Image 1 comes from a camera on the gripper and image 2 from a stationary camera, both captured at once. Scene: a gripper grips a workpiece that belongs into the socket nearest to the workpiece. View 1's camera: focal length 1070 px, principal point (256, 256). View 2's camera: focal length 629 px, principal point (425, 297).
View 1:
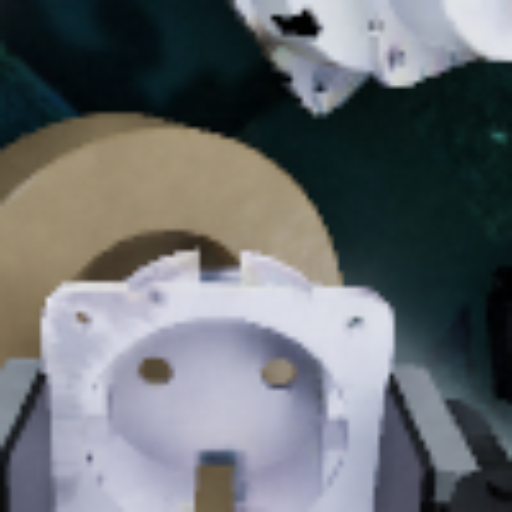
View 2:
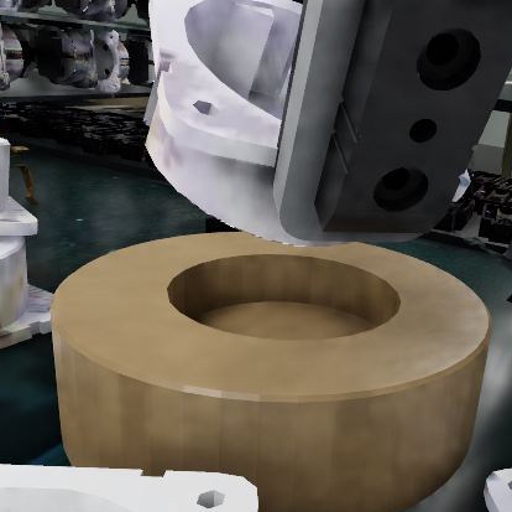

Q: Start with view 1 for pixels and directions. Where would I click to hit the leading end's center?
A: (217, 368)

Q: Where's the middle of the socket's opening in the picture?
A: (159, 347)

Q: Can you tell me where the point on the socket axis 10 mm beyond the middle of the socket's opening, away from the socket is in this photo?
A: (183, 365)

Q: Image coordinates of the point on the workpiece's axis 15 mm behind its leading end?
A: (216, 421)

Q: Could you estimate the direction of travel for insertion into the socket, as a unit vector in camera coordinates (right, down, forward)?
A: [-0.47, -0.22, 0.85]

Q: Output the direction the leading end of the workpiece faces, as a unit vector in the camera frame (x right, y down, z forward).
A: [-0.03, -0.41, 0.91]

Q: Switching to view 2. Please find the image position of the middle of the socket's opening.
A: (288, 290)

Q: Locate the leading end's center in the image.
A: (272, 163)

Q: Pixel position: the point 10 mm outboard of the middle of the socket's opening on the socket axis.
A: (291, 239)

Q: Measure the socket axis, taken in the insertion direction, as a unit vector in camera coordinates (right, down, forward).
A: [-0.13, 0.92, 0.36]

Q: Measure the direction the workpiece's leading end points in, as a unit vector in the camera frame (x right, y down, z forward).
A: [-0.46, 0.66, 0.60]

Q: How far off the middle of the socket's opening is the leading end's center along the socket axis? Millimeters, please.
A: 23.7 mm

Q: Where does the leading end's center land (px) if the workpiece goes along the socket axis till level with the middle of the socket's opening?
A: (267, 292)

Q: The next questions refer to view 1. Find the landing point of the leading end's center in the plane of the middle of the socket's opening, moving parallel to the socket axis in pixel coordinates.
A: (157, 325)

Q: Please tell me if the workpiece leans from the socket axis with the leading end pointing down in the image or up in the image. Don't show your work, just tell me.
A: up

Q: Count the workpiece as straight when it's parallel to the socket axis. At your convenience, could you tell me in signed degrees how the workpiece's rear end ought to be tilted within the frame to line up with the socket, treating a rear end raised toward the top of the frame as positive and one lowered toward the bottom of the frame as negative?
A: +10°

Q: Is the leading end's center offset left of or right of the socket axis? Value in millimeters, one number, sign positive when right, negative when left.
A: -0.3

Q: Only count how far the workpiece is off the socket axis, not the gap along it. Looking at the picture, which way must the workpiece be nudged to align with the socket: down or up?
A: Down

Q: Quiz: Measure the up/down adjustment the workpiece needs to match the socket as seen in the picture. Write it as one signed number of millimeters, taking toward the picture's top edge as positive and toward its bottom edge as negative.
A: -4.0 mm

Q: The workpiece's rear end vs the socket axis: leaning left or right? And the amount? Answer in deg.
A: left, 26 deg

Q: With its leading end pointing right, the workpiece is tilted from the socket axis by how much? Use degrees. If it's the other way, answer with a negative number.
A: 26

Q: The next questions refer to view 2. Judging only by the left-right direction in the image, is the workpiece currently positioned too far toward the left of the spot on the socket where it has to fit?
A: Yes

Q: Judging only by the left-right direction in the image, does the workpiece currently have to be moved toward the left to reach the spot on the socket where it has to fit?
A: No
